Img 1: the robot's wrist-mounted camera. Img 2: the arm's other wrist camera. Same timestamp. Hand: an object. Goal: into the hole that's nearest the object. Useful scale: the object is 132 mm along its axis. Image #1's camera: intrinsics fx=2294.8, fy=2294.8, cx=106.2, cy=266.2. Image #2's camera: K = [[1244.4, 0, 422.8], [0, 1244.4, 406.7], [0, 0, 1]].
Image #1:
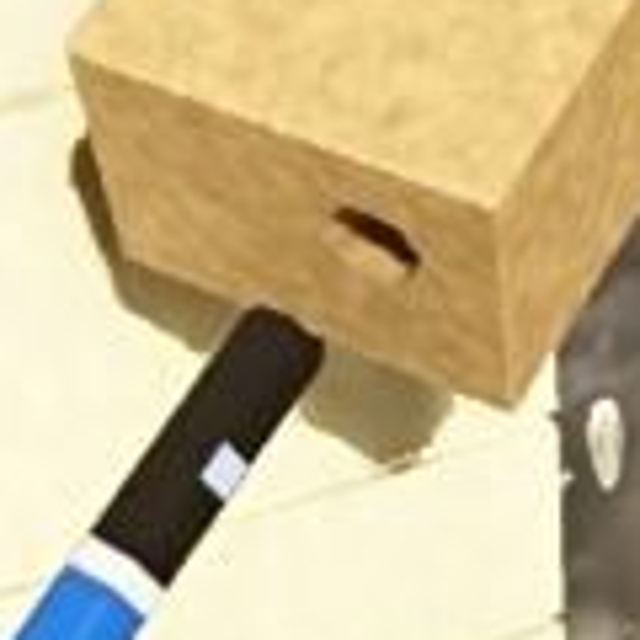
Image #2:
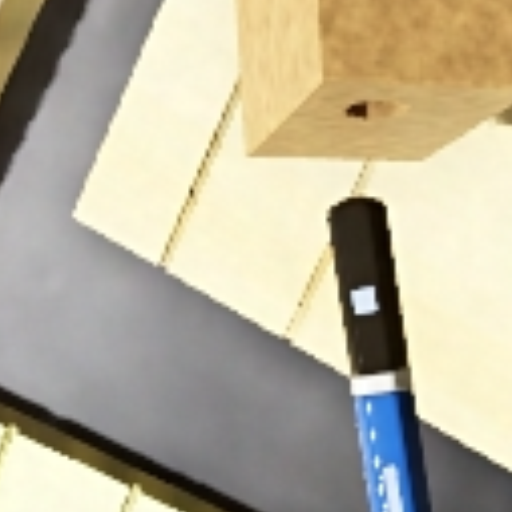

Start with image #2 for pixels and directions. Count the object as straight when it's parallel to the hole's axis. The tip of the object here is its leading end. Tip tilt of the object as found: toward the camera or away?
As found, the tip is tilted 5° toward the camera.

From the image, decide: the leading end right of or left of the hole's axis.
left

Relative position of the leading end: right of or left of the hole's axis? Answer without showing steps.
left

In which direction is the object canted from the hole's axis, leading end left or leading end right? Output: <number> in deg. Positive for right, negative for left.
-5

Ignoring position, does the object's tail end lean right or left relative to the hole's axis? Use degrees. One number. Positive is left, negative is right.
-5

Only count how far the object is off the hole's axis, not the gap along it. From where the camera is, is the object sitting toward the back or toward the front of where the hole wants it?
front

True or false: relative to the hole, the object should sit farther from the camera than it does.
True
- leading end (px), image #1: (291, 324)
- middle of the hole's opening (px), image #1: (371, 245)
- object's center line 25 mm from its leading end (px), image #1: (107, 589)
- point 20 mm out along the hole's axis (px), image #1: (243, 435)
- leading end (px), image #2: (354, 197)
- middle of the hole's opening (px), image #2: (376, 109)
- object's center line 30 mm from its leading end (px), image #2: (388, 424)
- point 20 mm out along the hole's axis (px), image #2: (386, 261)
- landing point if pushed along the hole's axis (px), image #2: (348, 109)
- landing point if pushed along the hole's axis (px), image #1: (365, 215)
